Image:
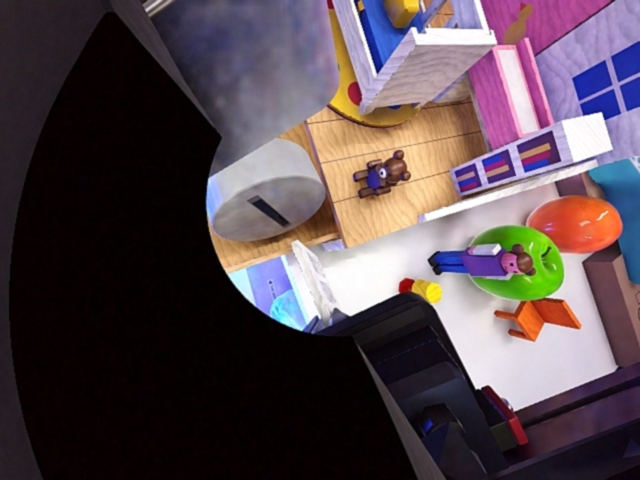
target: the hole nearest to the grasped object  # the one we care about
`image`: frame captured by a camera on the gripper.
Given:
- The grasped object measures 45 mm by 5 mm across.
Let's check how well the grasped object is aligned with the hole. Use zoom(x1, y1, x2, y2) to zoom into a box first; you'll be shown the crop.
zoom(200, 160, 380, 340)
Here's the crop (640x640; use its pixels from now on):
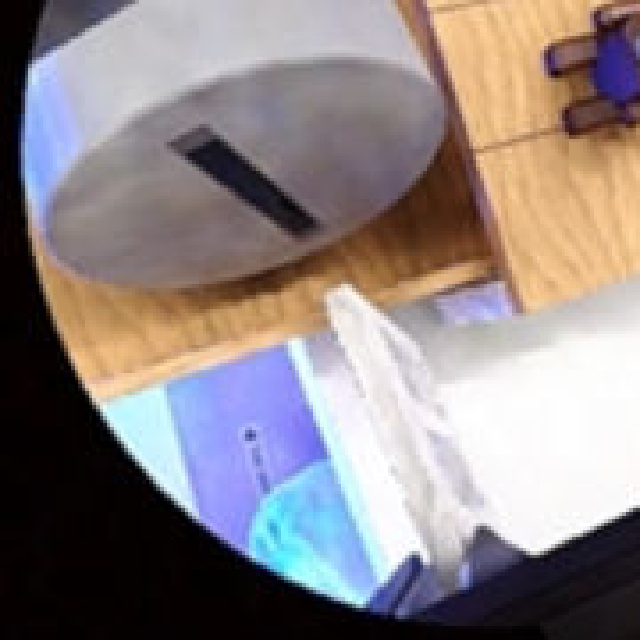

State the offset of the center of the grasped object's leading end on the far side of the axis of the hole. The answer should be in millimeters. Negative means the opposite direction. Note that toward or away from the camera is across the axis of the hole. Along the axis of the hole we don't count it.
+17.6

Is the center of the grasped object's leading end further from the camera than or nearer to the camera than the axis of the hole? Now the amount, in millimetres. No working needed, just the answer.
Further, 17.6 mm

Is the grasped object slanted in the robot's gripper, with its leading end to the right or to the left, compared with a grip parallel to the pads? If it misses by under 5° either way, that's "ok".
ok

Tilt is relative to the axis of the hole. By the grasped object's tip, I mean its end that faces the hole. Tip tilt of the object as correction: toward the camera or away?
As correction, the tip should be tilted 6.2° toward the camera.

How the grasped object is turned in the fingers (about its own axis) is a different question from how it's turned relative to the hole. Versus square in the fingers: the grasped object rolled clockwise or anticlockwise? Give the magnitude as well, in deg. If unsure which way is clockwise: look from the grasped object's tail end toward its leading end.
Clockwise, 0.1°
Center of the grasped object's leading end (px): (374, 323)
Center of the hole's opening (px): (260, 194)
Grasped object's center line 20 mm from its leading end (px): (415, 415)
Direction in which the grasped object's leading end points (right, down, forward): [-0.40, -0.83, 0.38]
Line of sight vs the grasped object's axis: 68.5°

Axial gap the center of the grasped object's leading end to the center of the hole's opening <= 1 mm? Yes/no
No
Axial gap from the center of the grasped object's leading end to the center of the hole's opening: 25.5 mm
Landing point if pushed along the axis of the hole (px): (327, 210)
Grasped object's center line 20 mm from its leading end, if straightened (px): (414, 418)
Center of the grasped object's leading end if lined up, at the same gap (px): (310, 320)
